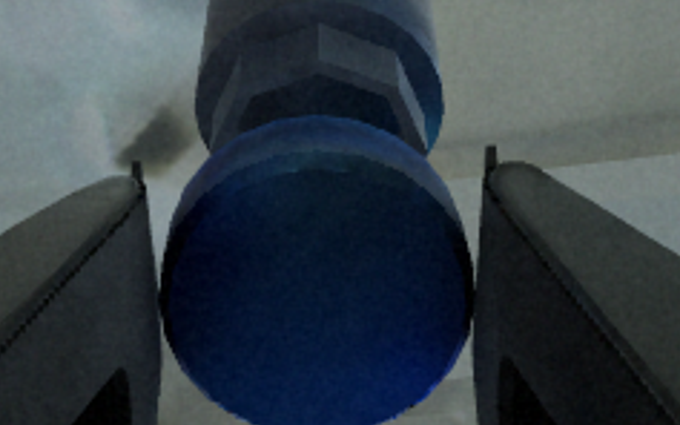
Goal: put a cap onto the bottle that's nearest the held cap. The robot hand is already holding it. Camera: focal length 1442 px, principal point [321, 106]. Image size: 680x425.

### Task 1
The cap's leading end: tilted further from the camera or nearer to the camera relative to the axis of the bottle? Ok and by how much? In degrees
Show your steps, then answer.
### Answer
Leading end at [316, 255]
10 mm back along its center line: [317, 308]
If it were straight, that would be at [315, 334]
The difference has a component of 23.5 px nearer to the camera
At about 9.25 px/mm, that's 23.5 / 9.25 = 2.5 mm
Its back end leans asin(2.5 / 10) = 14° that way, so its leading end points further from the camera
Final answer: further, 14°
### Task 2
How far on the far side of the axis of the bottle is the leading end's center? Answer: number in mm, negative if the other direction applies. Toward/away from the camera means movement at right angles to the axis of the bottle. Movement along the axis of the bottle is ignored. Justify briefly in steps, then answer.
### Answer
Leading end at [316, 255], bottle at [319, 152]
Gap along the axis ≈ 15.4 mm
Pushed straight on, it lands at [317, 152]
Its miss has a component of 0.6 px further from the camera
Scale that way ≈ 8.48 px/mm
Offset = 0.6 / 8.48 = 0.1 mm
Final answer: 0.1
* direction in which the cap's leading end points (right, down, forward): [-0.02, -0.33, 0.95]
